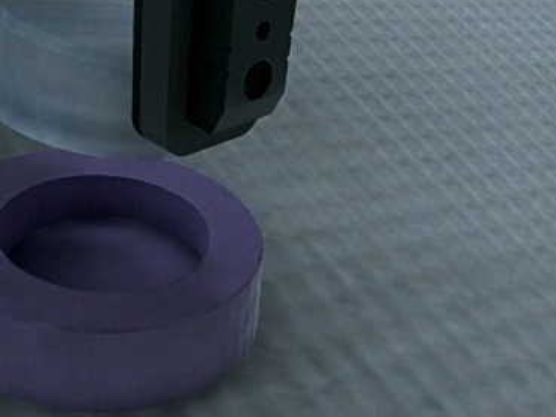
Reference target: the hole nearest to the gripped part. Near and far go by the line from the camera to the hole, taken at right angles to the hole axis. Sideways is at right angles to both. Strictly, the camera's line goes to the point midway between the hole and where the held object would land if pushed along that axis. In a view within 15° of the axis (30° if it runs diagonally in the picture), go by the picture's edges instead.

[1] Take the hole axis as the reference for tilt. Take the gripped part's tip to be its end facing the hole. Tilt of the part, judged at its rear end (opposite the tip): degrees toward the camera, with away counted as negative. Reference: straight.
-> -9°

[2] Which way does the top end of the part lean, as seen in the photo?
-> Right

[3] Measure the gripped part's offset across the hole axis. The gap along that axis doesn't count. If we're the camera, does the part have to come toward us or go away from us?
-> toward us

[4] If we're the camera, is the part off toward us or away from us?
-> away from us

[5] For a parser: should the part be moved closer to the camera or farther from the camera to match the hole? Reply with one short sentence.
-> It should be moved closer to the camera.
